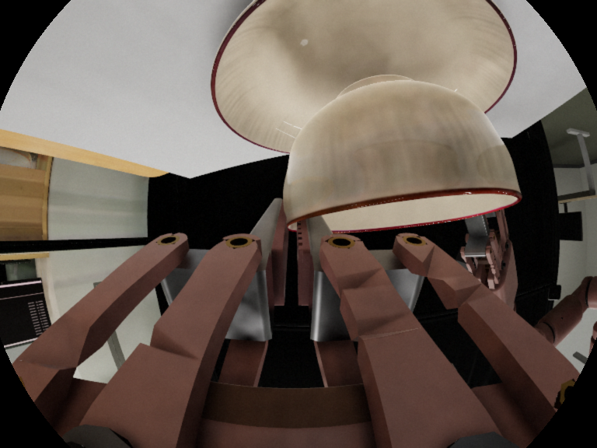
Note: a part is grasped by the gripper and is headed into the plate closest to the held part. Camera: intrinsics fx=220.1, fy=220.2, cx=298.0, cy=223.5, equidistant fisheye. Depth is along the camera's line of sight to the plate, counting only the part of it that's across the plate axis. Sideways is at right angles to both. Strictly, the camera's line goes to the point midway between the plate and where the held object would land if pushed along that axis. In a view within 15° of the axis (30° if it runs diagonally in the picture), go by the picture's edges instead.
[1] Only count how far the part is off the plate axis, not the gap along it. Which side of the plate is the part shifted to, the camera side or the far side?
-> The camera side, 4.2 mm.
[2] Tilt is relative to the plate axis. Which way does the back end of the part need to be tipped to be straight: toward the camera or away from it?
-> The back end needs to be tipped away from the camera.
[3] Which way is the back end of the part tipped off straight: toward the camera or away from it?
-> The back end is tipped toward the camera.
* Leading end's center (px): [380, 106]
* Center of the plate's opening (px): [375, 103]
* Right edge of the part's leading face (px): [427, 98]
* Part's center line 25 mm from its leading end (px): [390, 144]
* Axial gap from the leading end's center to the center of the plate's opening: 5.3 mm
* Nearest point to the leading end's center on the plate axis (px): [377, 111]
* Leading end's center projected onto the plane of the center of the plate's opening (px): [378, 99]
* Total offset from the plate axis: 5.0 mm
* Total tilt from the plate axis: 5.0°
